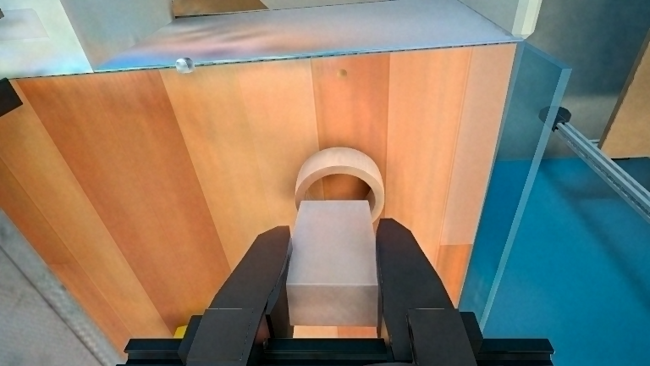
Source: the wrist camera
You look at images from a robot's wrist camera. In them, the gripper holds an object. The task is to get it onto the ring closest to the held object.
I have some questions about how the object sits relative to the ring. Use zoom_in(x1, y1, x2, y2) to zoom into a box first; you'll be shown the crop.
zoom_in(160, 46, 480, 366)
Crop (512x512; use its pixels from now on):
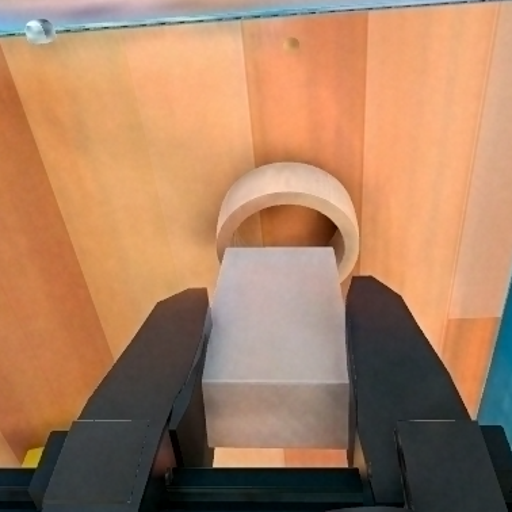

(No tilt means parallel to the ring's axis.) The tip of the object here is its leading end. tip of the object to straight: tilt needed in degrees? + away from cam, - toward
-15.6°

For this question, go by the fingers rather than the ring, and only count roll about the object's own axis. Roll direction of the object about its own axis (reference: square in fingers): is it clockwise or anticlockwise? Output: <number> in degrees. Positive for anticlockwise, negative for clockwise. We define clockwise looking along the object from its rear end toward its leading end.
-1.4

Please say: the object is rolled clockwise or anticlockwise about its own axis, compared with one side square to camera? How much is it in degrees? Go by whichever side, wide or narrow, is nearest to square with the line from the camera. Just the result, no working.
2.1° anticlockwise

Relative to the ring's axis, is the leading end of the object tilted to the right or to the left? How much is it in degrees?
0.8° right

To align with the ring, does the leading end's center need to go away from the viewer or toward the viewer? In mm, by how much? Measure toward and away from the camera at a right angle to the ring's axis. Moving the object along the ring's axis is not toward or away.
6.9 mm toward

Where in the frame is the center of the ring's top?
(287, 251)

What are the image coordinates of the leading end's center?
(279, 296)

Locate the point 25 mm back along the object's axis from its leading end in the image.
(278, 350)

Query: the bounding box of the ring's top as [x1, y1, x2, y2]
[216, 191, 359, 302]

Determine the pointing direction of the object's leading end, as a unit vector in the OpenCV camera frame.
[0.04, -0.36, 0.93]

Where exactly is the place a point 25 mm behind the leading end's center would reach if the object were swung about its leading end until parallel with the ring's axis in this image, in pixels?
(280, 372)

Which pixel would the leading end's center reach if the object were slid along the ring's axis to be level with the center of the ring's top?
(279, 269)
